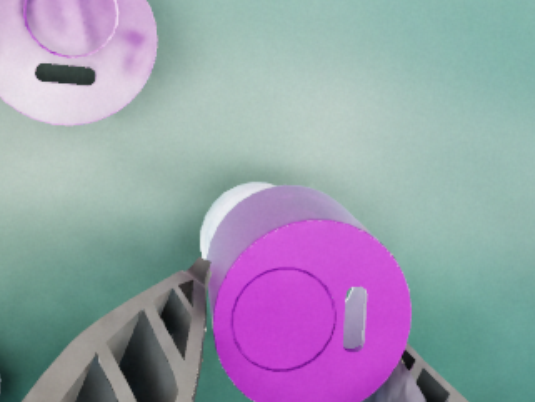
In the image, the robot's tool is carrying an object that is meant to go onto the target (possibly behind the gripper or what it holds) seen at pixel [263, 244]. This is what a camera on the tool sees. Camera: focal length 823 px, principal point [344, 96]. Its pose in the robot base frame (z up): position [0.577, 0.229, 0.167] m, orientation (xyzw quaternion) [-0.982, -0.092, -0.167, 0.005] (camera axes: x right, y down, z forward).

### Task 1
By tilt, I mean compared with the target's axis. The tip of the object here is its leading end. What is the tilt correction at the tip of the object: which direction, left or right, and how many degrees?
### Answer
Left, 7.9°
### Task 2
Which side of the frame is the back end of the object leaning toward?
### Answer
Left
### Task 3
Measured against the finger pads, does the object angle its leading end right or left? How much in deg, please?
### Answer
right, 0.6°
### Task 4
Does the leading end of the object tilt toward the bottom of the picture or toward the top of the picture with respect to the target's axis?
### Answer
up
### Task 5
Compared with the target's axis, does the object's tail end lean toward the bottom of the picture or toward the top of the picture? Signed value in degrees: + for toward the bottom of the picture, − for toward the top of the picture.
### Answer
1.8
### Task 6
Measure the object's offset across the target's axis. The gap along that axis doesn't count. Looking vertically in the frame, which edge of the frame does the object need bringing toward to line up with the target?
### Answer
The bottom edge
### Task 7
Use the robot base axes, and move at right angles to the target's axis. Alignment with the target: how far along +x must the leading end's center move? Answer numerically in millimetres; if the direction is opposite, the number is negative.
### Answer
1.7
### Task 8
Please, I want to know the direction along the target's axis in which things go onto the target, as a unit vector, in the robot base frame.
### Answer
[0.00, 0.00, -1.00]
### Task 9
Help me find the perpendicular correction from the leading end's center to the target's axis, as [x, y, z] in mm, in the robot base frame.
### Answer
[1.7, -0.8, 0.0]
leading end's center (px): [286, 263]
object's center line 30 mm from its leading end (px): [314, 319]
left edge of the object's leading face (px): [205, 267]
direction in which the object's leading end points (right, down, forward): [-0.20, -0.05, 0.98]
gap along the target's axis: 23.0 mm
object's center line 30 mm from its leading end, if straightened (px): [344, 310]
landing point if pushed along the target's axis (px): [256, 239]
